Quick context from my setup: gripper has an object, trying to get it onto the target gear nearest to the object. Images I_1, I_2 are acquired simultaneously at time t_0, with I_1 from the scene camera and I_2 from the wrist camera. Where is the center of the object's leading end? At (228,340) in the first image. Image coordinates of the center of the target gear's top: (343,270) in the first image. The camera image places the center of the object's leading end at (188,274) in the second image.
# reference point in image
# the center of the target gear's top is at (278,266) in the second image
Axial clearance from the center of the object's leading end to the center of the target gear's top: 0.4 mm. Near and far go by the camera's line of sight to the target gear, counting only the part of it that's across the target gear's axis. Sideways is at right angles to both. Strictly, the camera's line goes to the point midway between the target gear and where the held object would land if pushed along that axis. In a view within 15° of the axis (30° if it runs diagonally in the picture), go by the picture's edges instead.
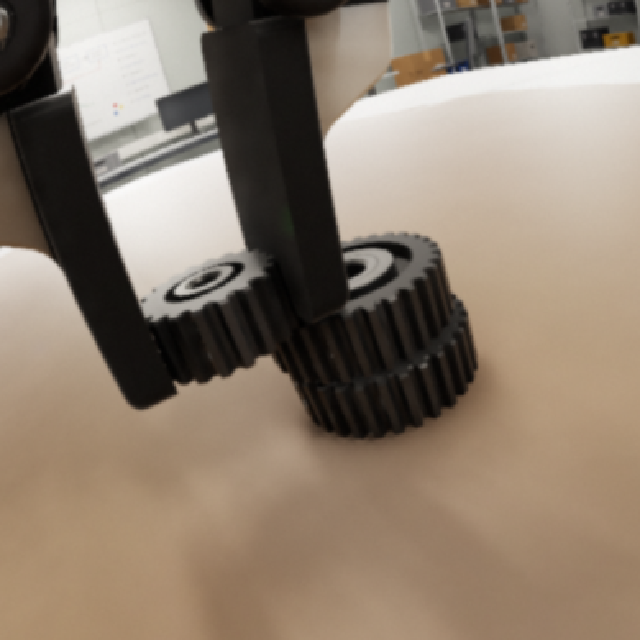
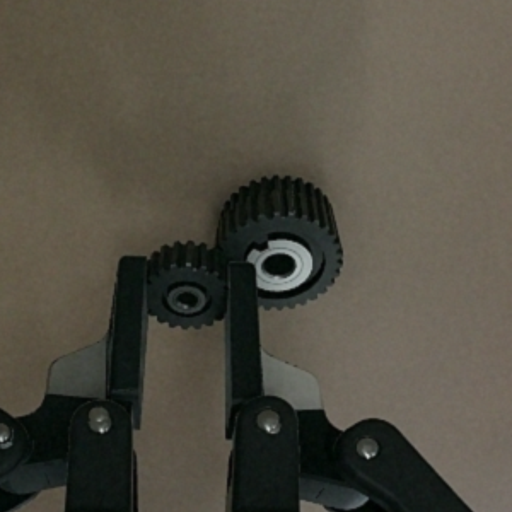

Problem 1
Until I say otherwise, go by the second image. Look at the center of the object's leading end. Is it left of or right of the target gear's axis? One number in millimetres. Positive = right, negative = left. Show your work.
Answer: Leading end at (188,274), target gear at (278,266)
Gap along the axis ≈ 0.4 mm
Pushed straight on, it lands at (188,273)
Its miss has a component of 90.0 px left
Scale that way ≈ 4.02 px/mm
Offset = 90.0 / 4.02 = 22.4 mm
Answer: -22.4
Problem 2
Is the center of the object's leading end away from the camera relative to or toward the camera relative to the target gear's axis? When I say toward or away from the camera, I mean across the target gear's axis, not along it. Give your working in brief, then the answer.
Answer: The second image: leading end at (188,274), target gear at (278,266)
The first image: leading end at (228,340), target gear at (343,270)
Let g be the gap along the axis, d the offset away from the second image's camera, and s the offset to the right in the second image
s ≈ -22.4 mm
In the second image it looks 0.1 mm out along the axis: 0.65 g + 0.75 d + 0.09 s = 0.1
In the first image it looks -4.0 mm out along the axis: 0.93 g - 0.32 d + 0.16 s = -4.0
Solving: g = 0.4 mm, d = 2.5 mm
Answer: Away
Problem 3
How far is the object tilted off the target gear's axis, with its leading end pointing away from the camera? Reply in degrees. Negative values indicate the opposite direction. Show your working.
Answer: If it were straight, the object would be seen about 42° from end-on
It's seen about 41° from end-on
Its back end leans 42 - 41 = 1° toward the camera, so its leading end points away from the camera
Answer: 1
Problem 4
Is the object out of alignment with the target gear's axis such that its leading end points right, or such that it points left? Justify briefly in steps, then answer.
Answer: Leading end at (188,274)
10 mm back along its center line: (186,301)
If it were straight, that would be at (185,301)
The difference has a component of 1.1 px right
At about 4.22 px/mm, that's 1.1 / 4.22 = 0.3 mm
Its back end leans asin(0.3 / 10) = 2° that way, so its leading end points left
Answer: Left
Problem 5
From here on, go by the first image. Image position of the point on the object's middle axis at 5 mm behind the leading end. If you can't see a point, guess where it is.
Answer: (215,309)
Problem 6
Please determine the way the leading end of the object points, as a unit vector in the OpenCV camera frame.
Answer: [0.23, 0.89, 0.41]
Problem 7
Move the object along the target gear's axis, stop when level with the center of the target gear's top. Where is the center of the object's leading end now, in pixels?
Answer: (229,342)
